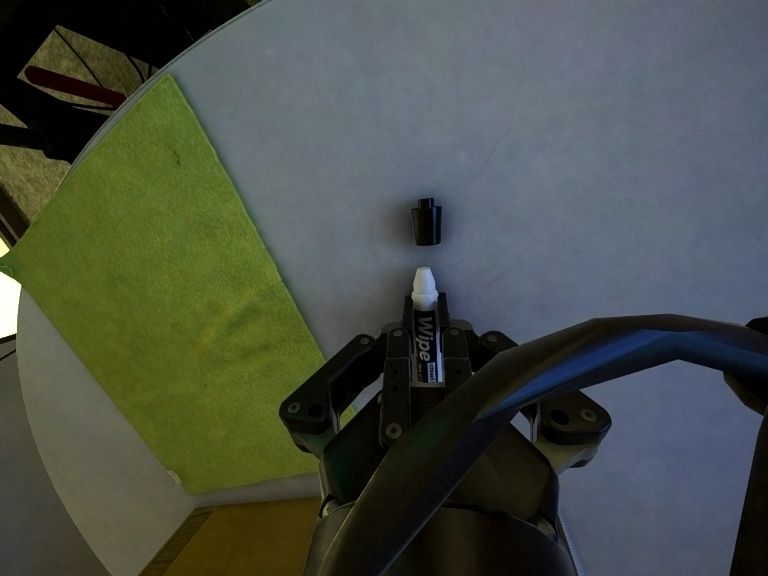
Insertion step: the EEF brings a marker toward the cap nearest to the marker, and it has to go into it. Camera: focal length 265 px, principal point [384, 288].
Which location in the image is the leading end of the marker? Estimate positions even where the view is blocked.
[423, 268]

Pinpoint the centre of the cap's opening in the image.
[428, 243]

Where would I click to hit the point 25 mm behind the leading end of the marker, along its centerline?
[425, 303]

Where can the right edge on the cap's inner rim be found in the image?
[439, 242]

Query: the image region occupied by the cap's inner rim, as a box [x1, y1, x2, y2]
[416, 241, 439, 245]

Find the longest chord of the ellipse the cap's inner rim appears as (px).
23

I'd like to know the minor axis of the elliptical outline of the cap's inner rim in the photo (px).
4

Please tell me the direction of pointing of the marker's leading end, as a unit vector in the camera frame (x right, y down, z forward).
[-0.09, -0.95, -0.29]

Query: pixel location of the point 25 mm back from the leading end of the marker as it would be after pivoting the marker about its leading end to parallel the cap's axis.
[425, 303]

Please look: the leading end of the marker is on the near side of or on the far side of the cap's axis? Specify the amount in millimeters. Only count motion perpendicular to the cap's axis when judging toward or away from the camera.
Unclear from this view: probably between 14 mm to the near side and 3 mm to the far side. I'd look again from closer, or from another side.

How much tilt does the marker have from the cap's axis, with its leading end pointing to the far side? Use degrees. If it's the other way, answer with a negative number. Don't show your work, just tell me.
1.1

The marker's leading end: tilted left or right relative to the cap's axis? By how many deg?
0.5 deg right
